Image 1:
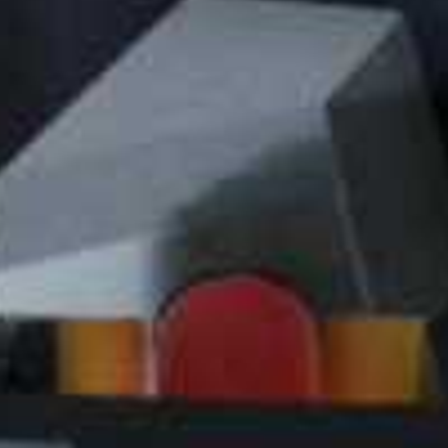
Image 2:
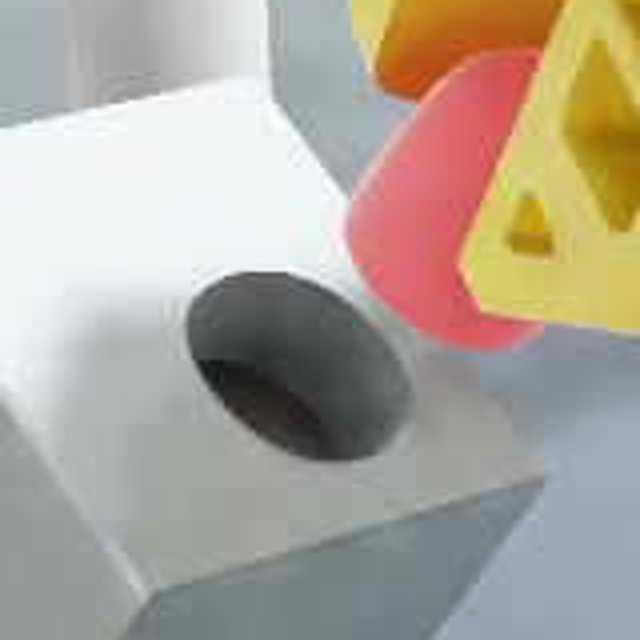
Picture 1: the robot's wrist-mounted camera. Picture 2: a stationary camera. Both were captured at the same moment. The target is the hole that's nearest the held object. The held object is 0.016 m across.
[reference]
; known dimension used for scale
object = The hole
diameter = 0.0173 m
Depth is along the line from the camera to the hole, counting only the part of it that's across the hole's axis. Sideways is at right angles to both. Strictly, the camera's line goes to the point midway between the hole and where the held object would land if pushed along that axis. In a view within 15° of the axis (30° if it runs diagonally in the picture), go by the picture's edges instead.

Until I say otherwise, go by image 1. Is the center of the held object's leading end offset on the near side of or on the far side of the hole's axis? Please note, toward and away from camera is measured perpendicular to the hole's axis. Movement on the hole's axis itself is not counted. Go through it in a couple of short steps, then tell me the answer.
Image 1: leading end at (237, 343), hole at (234, 341)
Image 2: leading end at (443, 268), hole at (300, 365)
Let g be the gap along the axis, d the offset away from image 1's camera, and s the offset to the right in image 1
s ≈ 0.3 mm
In image 1 it looks 0.1 mm out along the axis: 0.51 g + 0.86 d = 0.1
In image 2 it looks 11.3 mm out along the axis: 0.76 g - 0.48 d - 0.44 s = 11.3
Solving: g = 11.0 mm, d = -6.4 mm
=> near side

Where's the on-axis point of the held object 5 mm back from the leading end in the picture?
(236, 369)

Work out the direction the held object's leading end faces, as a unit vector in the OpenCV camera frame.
[0.03, -0.57, 0.82]

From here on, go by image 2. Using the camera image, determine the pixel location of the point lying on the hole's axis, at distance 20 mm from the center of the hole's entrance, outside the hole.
(424, 180)

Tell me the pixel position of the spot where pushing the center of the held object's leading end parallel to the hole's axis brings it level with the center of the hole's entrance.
(375, 366)

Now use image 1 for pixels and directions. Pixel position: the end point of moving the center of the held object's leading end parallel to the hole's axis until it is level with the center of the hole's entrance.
(236, 289)

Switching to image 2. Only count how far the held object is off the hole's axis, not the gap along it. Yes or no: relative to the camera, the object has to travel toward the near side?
Yes
